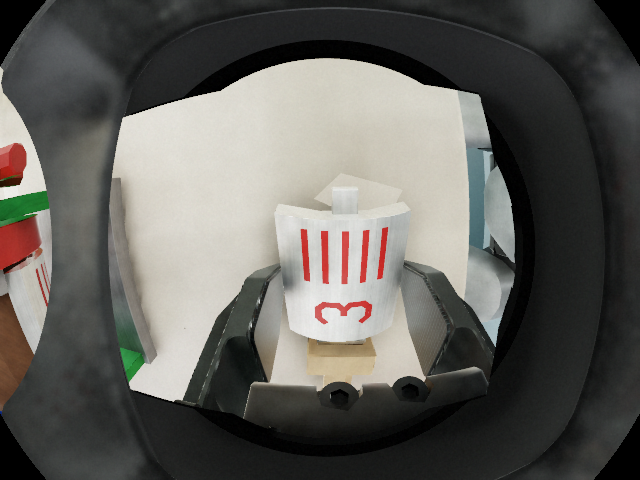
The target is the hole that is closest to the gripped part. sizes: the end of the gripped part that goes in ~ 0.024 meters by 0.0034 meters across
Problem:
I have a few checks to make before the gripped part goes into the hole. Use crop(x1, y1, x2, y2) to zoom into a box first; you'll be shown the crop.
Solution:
crop(210, 150, 480, 420)
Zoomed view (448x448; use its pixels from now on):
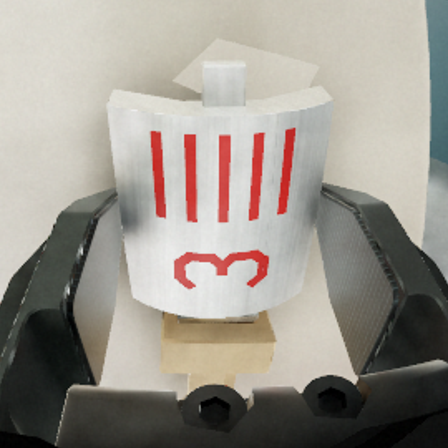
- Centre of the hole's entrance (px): [217, 319]
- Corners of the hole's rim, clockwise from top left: [178, 314], [254, 315], [256, 322], [178, 322]
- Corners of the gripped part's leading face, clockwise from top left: [177, 315], [256, 312], [257, 321], [177, 324]
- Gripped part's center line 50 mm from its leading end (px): [222, 179]
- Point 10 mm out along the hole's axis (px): [219, 292]
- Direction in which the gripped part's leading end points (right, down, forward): [0.03, 0.89, 0.46]
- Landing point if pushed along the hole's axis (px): [217, 323]
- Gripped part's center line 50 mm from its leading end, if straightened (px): [232, 160]

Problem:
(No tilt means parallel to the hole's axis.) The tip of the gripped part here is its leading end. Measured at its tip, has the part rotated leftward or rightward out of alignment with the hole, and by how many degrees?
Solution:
Rightward, 2°

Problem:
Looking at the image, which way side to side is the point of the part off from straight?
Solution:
Right

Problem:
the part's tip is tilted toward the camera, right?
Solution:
no

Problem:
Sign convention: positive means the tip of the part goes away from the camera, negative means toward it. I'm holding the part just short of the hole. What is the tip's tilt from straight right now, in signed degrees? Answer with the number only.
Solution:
13
